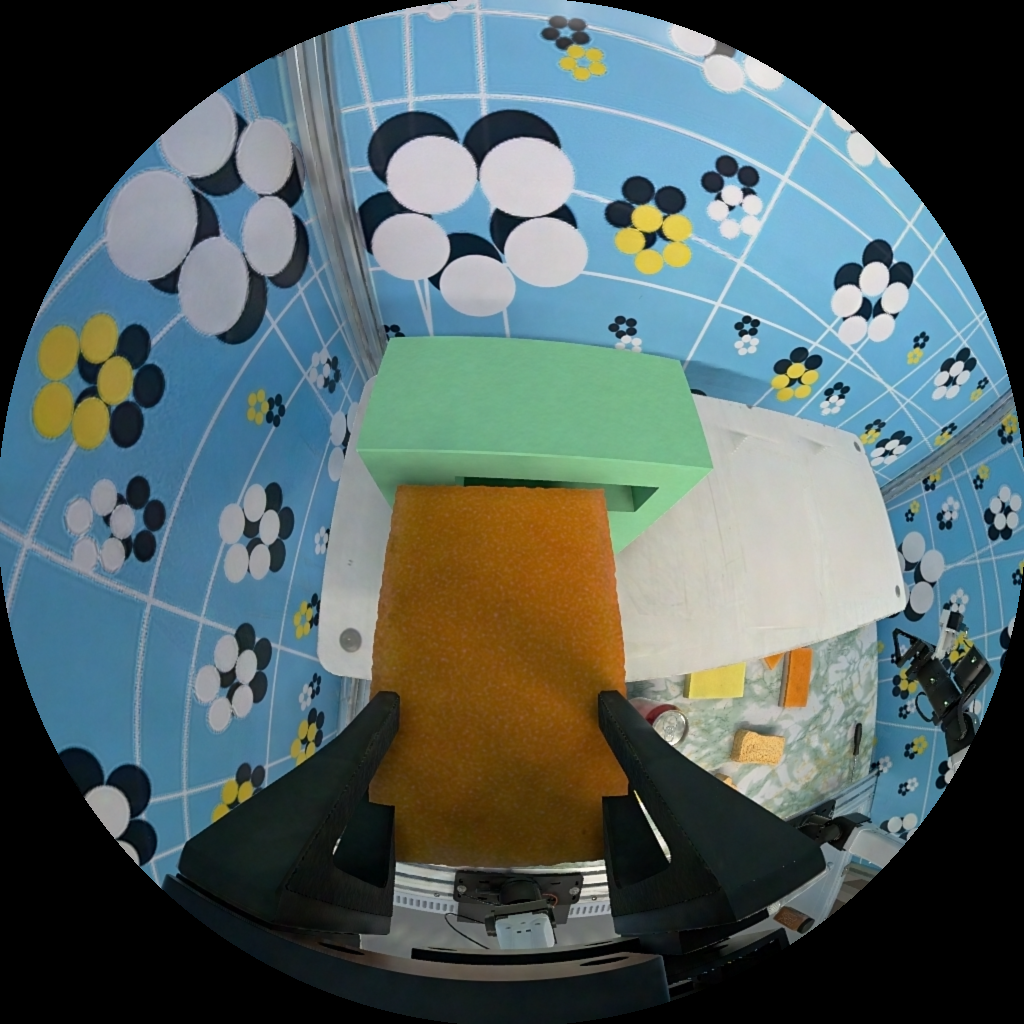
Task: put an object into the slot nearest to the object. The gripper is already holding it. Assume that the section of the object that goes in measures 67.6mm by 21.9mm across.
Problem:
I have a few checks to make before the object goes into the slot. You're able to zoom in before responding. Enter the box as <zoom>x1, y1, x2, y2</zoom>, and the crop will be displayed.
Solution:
<zoom>250, 394, 880, 1024</zoom>
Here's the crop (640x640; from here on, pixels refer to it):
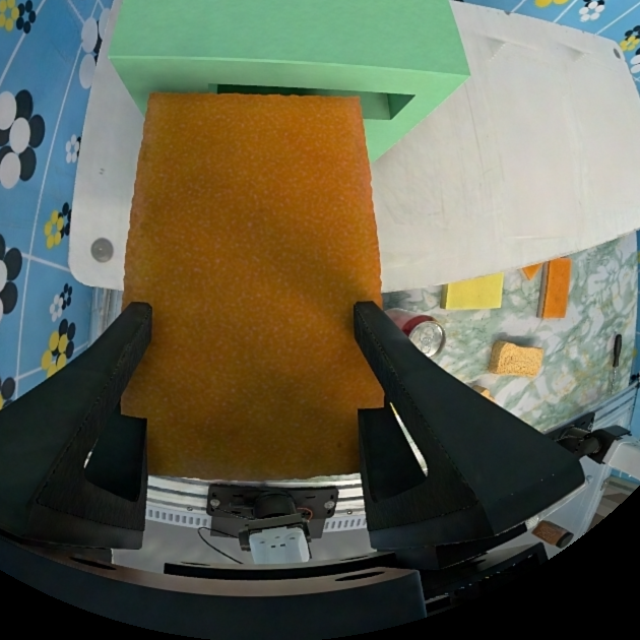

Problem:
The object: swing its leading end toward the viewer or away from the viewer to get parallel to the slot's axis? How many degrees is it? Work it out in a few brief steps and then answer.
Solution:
If it were straight, the object would be seen about 66° from end-on
It's seen about 61° from end-on
Its back end leans 66 - 61 = 5° toward the viewer, so its leading end points away from the viewer
Final answer: Toward, 5°

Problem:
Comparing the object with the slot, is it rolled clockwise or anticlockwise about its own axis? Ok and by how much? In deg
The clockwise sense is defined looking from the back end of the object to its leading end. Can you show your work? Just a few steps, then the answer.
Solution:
Across its leading end, its midline runs from [156, 107] to [351, 111]
Matched to the slot, that would run from [156, 106] to [350, 112]
So it's rolled about 1° anticlockwise
Final answer: Anticlockwise, 1°

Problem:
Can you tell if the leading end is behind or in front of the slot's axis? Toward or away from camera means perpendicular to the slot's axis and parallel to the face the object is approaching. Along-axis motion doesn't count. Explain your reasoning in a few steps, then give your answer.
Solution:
Leading end at [253, 109], slot at [311, 103]
Gap along the axis ≈ 2.6 mm
Pushed straight in, it lands at [254, 102]
Its miss has a component of 1.7 px toward the viewer
Scale that way ≈ 1.26 px/mm
Offset = 1.7 / 1.26 = 1.3 mm
Final answer: In front
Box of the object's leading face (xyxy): [149, 91, 359, 125]
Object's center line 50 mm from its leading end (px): [252, 262]
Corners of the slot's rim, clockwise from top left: [207, 83], [416, 94], [391, 120], [212, 112]
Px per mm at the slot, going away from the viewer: 1.3
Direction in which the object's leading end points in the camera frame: [0.00, -0.89, 0.46]
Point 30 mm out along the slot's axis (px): [313, 191]
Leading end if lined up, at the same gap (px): [311, 110]
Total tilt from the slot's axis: 5°
